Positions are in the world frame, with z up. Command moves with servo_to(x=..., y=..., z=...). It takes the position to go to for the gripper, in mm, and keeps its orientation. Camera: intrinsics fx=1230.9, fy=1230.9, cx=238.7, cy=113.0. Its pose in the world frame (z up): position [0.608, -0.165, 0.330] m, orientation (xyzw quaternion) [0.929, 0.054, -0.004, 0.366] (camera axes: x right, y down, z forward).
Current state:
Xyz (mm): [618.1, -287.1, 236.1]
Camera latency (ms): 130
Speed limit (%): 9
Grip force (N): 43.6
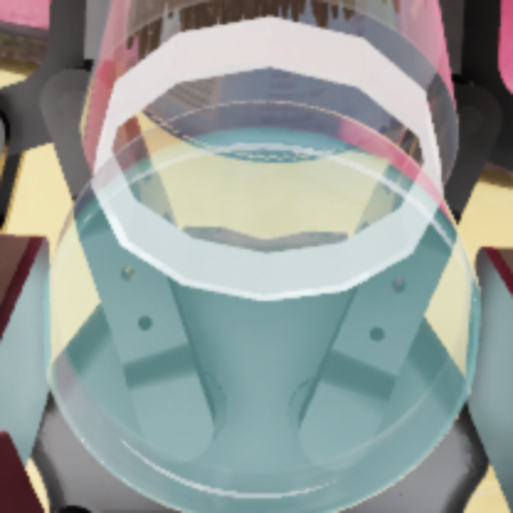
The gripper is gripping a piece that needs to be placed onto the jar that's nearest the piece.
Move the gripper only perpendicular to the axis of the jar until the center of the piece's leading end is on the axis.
servo_to(x=618.1, y=-282.9, z=236.1)
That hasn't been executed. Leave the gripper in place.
servo_to(x=618.1, y=-287.1, z=236.1)
